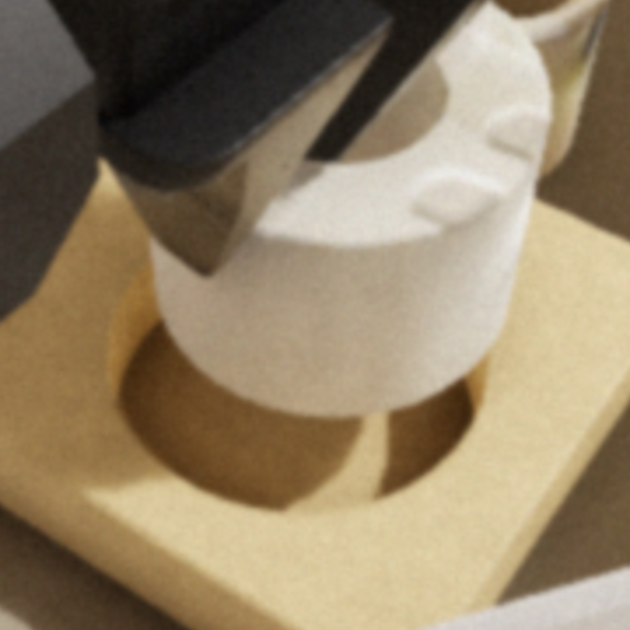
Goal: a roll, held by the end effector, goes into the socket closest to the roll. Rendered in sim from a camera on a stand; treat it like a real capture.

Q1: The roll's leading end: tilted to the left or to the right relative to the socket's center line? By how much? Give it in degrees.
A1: right, 1°
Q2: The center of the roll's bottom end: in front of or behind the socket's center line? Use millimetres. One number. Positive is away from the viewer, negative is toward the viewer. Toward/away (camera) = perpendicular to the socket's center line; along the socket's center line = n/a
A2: 11.2
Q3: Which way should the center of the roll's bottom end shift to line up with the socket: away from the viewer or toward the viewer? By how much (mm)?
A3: toward, 11.2 mm
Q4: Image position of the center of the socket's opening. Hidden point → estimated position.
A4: (296, 347)
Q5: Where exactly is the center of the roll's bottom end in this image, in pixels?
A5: (330, 271)
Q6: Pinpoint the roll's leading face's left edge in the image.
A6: (155, 263)
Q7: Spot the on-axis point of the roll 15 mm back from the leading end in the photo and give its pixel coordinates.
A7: (334, 211)
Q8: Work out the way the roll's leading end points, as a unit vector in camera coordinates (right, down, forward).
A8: [0.07, 0.57, 0.82]
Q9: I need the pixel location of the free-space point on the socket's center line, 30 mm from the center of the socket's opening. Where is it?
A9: (301, 231)
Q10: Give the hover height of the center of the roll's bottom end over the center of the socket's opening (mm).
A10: 7.1 mm
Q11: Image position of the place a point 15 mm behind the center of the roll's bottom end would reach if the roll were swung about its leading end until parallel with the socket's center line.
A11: (335, 212)
